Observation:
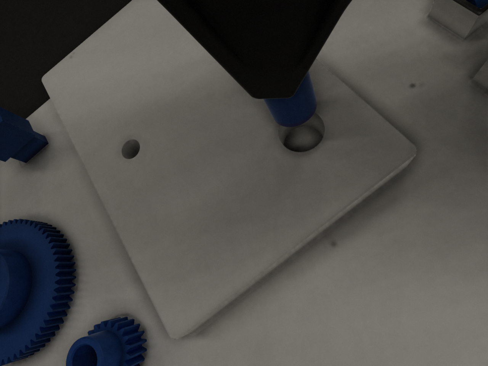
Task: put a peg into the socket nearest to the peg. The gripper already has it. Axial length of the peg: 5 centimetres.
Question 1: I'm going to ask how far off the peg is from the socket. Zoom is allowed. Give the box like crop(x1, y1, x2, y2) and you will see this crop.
crop(260, 50, 360, 150)
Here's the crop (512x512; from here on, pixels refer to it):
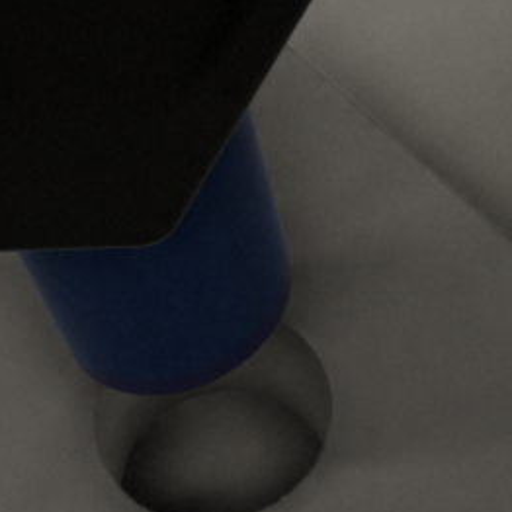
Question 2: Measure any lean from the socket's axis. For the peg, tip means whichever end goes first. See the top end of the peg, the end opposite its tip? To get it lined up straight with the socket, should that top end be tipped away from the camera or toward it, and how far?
Toward the camera, 7.3 degrees.
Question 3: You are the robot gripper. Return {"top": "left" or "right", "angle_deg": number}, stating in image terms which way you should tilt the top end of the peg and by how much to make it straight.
{"top": "right", "angle_deg": 6.7}
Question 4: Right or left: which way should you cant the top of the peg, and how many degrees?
Right, 6.7 degrees
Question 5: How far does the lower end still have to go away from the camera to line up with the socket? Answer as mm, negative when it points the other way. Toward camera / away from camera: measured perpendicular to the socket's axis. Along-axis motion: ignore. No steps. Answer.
-5
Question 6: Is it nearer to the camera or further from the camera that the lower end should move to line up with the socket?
nearer
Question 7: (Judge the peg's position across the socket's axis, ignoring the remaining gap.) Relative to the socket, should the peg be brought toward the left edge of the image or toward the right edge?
It should be brought toward the right edge.
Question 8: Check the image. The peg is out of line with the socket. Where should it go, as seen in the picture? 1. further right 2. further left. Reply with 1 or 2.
1
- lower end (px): (174, 297)
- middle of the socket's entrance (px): (210, 412)
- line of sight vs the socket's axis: 25.8°
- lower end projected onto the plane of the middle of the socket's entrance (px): (186, 355)
